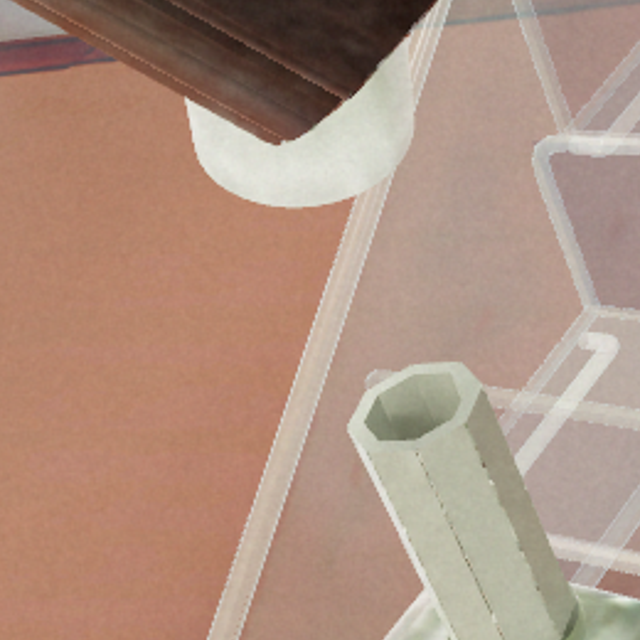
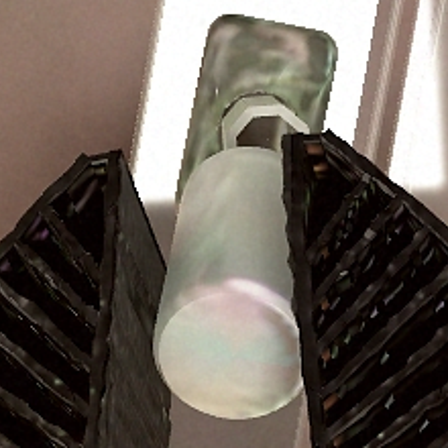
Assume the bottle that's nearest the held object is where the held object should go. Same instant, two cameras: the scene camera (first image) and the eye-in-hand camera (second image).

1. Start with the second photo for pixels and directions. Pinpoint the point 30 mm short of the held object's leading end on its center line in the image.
(232, 357)
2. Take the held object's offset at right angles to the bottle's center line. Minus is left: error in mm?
-3.8 mm
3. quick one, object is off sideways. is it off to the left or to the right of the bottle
to the left
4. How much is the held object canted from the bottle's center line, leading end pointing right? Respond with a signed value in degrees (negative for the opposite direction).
6
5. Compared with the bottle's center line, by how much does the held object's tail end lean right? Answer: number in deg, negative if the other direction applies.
-6
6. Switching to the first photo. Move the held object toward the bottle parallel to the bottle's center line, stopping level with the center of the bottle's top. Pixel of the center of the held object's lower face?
(443, 437)
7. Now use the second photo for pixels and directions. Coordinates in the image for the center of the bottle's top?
(268, 147)
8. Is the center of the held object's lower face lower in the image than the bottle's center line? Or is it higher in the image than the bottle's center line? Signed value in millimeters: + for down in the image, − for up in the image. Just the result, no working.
4.7
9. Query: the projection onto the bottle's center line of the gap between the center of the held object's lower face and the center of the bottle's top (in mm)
30.7 mm
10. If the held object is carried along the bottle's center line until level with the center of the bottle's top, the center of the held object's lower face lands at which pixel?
(240, 181)
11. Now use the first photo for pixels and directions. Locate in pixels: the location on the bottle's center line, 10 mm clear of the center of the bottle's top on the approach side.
(372, 315)
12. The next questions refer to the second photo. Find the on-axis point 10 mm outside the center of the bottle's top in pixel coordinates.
(272, 153)
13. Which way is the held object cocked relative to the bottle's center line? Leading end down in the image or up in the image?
up
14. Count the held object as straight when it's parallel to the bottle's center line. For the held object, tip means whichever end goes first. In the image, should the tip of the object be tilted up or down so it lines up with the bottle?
down
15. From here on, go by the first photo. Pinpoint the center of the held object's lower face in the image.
(304, 127)
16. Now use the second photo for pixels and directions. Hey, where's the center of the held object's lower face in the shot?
(250, 209)
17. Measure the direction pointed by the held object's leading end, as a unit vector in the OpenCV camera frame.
[0.10, -0.39, 0.91]
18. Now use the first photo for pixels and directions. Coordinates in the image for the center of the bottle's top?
(414, 406)
